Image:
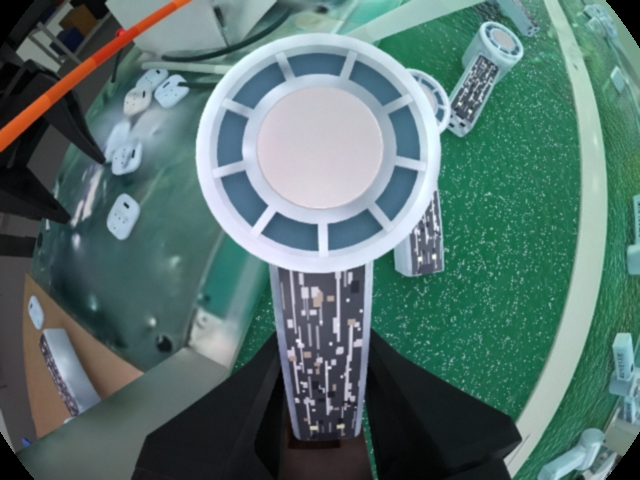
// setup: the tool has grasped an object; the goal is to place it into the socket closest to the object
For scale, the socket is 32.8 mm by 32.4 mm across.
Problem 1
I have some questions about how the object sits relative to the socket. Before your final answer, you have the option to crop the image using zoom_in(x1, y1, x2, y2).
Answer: zoom_in(120, 120, 480, 480)
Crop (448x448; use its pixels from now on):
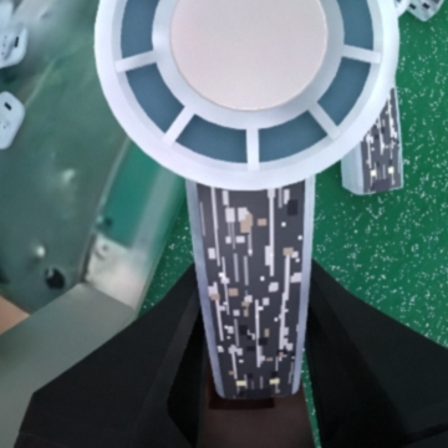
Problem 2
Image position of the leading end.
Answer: [256, 368]
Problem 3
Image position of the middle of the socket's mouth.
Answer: [239, 378]
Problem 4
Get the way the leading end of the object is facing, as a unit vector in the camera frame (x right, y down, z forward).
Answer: [0.03, 0.97, 0.24]
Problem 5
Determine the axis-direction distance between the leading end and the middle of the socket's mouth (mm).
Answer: 5 mm
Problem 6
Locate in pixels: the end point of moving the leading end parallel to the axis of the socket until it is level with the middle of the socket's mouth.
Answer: [256, 374]
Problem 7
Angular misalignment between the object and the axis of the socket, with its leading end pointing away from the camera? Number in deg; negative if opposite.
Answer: +2
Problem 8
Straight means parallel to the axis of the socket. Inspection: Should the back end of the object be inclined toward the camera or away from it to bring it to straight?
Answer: The back end should be inclined 2° away from the camera.
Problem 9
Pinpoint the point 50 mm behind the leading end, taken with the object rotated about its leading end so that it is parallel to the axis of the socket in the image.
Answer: [256, 270]
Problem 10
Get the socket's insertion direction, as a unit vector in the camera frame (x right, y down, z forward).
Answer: [0.01, 0.98, 0.22]
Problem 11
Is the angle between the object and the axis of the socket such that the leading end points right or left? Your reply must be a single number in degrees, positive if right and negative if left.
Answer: +1
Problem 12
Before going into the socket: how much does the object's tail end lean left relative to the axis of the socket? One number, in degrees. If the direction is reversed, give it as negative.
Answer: +1
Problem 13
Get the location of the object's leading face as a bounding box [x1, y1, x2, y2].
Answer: [215, 338, 301, 400]
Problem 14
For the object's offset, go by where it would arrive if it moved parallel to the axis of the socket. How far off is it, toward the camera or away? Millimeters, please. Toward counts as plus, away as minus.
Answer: -2 mm
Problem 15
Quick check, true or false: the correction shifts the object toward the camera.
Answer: True
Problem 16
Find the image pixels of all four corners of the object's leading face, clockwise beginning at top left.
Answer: [218, 342], [290, 338], [301, 395], [215, 400]
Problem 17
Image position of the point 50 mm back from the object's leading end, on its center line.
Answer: [252, 273]
